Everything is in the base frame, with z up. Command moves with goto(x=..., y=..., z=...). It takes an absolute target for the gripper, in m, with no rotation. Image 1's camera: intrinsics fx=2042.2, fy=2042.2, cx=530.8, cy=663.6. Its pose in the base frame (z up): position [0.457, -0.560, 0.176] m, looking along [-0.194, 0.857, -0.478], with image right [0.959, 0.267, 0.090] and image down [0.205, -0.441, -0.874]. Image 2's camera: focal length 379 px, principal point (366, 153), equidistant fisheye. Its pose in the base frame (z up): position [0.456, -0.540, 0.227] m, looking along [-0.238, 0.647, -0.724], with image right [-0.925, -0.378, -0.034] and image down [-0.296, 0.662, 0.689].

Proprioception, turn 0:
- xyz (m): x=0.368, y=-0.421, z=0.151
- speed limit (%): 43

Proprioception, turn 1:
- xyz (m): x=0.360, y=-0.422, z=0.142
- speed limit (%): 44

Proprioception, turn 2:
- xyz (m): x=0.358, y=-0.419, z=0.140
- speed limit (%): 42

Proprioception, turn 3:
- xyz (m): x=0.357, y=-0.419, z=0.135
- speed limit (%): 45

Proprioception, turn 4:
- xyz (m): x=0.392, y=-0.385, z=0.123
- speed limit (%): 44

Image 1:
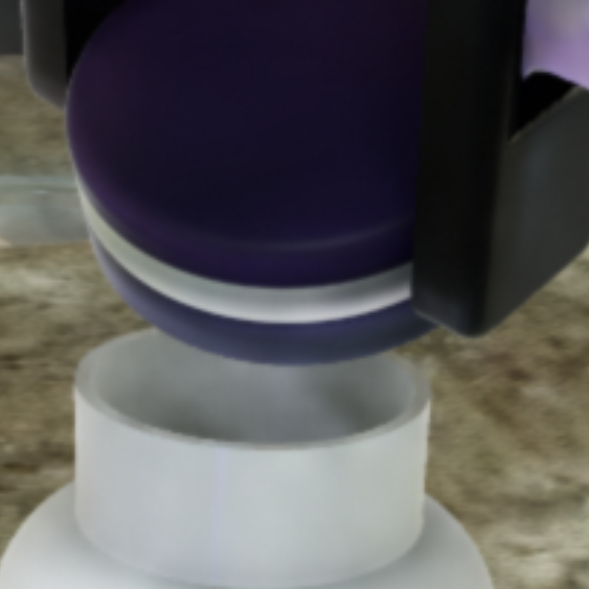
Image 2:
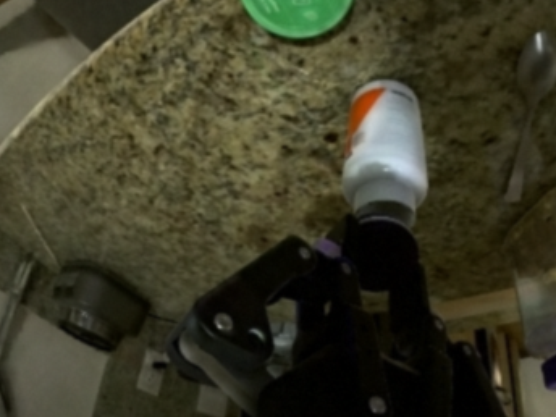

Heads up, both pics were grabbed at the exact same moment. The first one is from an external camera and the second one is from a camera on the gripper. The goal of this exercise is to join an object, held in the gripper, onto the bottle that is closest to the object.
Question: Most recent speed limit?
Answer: 44%
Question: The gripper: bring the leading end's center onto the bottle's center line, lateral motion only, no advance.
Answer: goto(x=0.388, y=-0.387, z=0.123)
